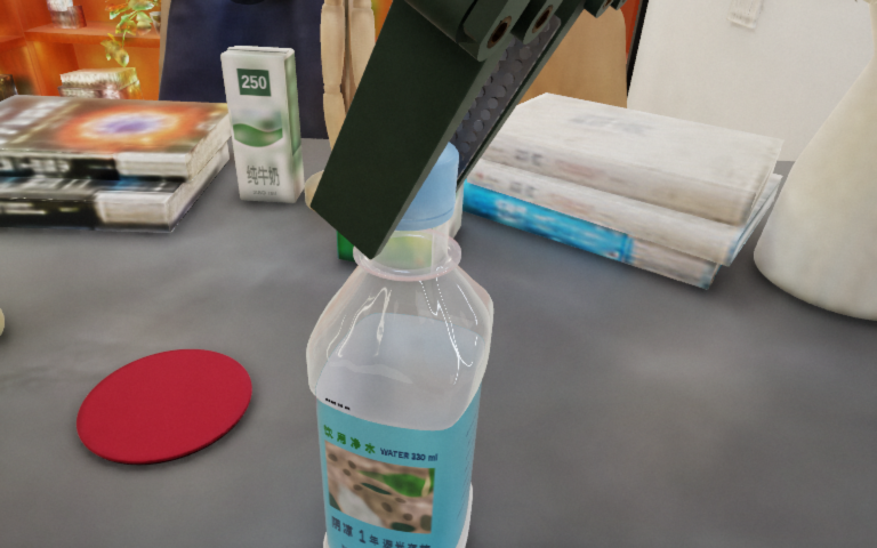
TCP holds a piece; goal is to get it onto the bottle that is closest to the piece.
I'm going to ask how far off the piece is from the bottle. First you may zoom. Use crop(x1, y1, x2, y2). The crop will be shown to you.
crop(310, 110, 530, 330)
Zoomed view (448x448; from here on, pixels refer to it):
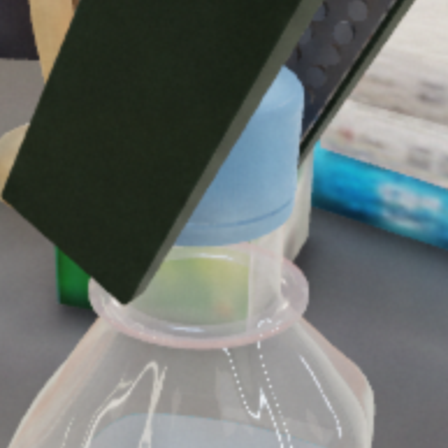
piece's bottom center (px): (187, 197)
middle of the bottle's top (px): (199, 283)
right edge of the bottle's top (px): (309, 285)
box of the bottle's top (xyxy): [88, 234, 309, 341]
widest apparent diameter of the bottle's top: 221 px
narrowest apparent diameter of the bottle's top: 106 px
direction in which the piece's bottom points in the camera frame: [-0.09, 0.84, 0.54]
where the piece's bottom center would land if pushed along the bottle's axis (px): (186, 279)
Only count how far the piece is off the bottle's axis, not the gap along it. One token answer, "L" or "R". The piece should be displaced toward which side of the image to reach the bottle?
R
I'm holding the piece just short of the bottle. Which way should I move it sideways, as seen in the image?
Right.
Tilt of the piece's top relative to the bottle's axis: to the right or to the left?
right
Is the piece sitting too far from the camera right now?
Yes
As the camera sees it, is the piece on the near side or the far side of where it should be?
the far side
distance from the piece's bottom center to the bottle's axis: 2.3 mm
